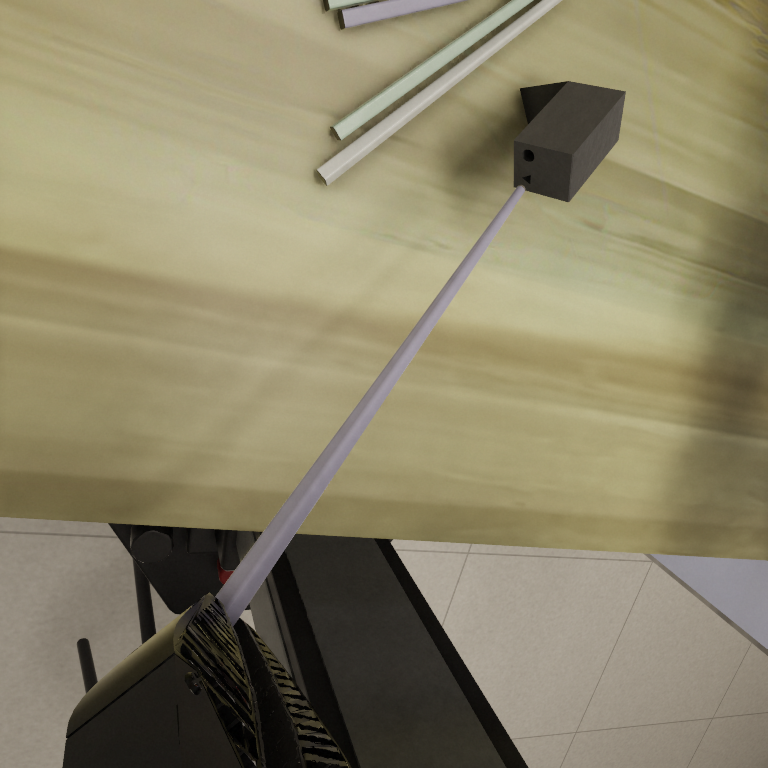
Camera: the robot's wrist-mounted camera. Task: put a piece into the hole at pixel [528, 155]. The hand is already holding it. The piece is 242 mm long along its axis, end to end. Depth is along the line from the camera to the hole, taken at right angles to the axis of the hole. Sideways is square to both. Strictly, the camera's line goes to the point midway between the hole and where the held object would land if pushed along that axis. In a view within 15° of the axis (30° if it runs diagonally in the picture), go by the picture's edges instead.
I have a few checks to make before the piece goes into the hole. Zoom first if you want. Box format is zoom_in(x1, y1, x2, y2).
zoom_in(460, 130, 560, 230)
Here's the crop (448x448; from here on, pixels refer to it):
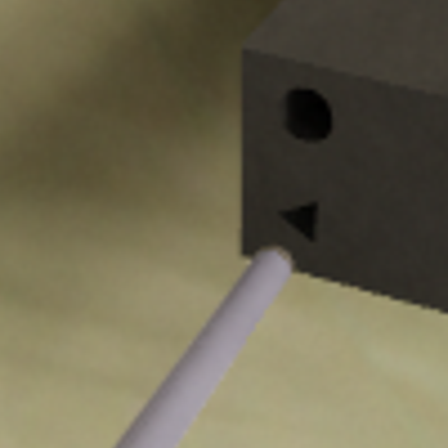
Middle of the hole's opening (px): [305, 114]
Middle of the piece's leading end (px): [275, 261]
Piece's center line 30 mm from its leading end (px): [153, 435]
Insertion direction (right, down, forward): [0.58, -0.70, 0.41]
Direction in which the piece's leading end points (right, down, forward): [0.50, -0.72, 0.48]
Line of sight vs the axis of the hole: 42°
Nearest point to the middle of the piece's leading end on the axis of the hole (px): [262, 163]

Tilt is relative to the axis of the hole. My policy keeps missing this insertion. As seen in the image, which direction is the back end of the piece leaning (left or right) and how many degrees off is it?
Right, 4 degrees

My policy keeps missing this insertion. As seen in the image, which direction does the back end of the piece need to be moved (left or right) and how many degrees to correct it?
Left, 4 degrees

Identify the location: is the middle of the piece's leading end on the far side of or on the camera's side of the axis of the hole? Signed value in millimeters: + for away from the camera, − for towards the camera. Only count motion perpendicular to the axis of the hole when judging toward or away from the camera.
8.2

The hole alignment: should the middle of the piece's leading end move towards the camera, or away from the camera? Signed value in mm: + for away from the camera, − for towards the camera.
-8.2

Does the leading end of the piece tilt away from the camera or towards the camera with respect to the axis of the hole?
Away

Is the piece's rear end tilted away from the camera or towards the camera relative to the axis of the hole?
Towards
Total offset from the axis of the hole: 11.1 mm
